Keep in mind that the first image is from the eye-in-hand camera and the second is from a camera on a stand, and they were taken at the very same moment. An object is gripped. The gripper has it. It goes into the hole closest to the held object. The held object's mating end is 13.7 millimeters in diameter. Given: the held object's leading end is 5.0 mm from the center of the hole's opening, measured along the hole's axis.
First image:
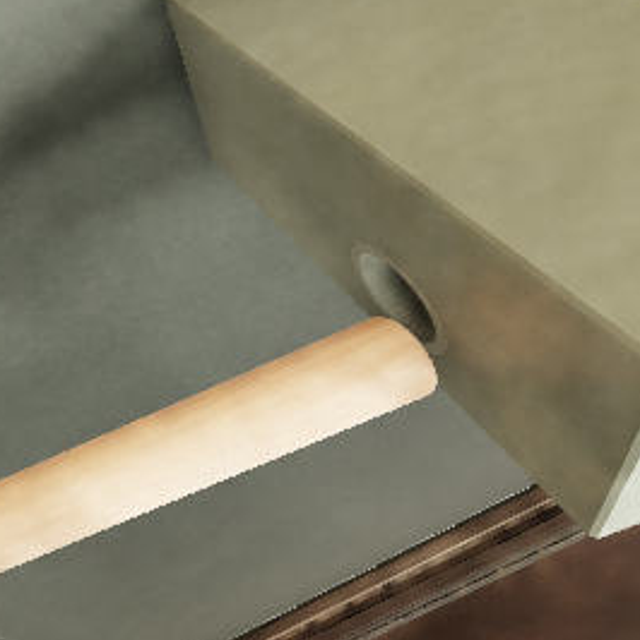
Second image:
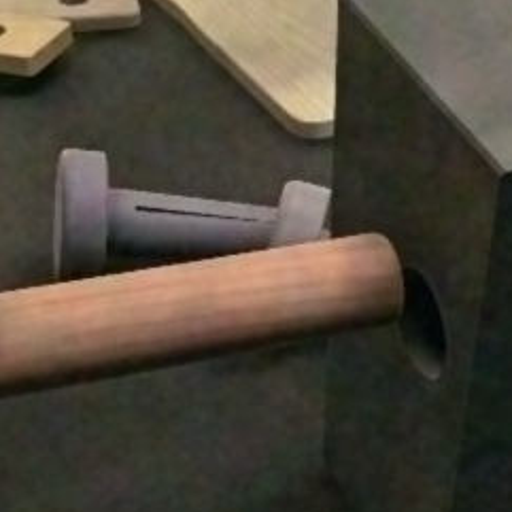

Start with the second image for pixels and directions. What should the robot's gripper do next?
Swing the object's rear end 3.3° toward the bottom of the picture and 2.9° to the near side, pivoting on its leading end. Shift the object 7.6 mm toward the bottom of the picture and 5.8 mm to the far side. Then guide it straight in.
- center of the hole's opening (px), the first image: (395, 297)
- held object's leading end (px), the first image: (409, 351)
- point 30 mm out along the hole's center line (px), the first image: (229, 376)
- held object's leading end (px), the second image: (391, 277)
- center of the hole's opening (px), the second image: (419, 323)
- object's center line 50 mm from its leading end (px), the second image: (39, 339)
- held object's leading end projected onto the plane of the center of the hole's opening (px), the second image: (421, 270)
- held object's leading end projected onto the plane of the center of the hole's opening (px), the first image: (440, 336)
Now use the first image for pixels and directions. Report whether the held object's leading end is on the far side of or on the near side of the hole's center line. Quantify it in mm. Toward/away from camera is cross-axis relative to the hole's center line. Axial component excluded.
near side, 4.9 mm
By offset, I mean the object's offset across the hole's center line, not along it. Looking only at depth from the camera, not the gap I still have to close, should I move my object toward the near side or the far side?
Toward the far side.
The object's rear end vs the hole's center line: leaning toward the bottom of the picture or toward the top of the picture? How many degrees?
up, 1.5°
